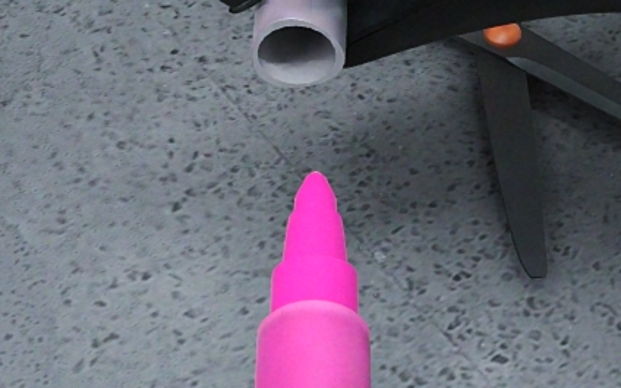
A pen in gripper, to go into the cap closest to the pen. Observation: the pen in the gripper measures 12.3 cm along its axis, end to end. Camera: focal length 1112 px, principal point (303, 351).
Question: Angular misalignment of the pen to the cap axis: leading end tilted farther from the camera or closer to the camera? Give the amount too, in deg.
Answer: Closer, 3°

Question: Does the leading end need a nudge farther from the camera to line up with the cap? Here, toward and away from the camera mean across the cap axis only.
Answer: Yes

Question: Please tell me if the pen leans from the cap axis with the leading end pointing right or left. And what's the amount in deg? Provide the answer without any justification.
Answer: Left, 1°

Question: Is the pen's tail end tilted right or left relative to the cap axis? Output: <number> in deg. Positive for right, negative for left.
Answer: 1
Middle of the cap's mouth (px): (296, 55)
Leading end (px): (315, 174)
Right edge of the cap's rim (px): (336, 57)
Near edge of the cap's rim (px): (297, 25)
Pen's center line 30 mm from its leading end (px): (313, 362)
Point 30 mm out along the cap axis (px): (288, 204)
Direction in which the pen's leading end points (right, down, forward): [0.01, -0.89, 0.46]
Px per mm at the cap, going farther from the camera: 4.6
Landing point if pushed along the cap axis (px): (321, 32)
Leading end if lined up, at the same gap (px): (288, 195)
